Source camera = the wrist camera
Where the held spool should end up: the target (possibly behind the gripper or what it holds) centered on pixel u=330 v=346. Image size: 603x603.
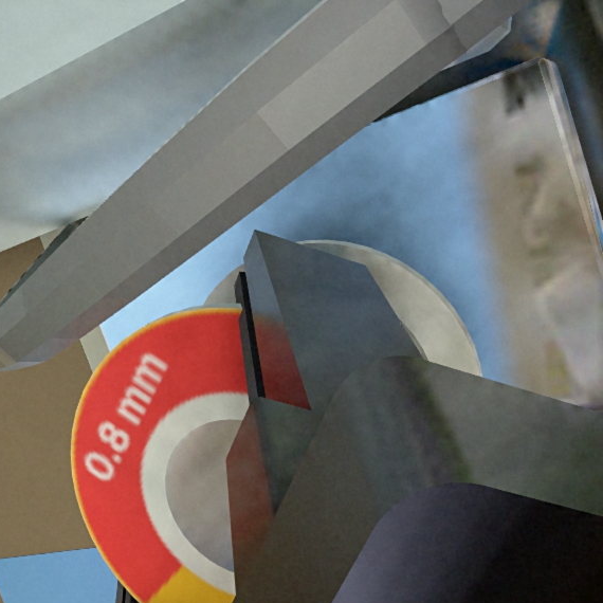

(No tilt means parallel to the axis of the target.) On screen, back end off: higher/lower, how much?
Lower, 2.3°
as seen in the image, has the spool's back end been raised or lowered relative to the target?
it's been lowered.
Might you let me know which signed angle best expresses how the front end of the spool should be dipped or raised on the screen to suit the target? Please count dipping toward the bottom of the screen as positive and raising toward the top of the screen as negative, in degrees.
+2.3°
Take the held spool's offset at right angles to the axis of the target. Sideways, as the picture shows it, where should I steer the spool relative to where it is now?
Further left
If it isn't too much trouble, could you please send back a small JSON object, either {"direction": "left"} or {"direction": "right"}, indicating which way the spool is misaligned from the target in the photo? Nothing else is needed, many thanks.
{"direction": "right"}
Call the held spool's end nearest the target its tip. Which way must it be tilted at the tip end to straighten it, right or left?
right
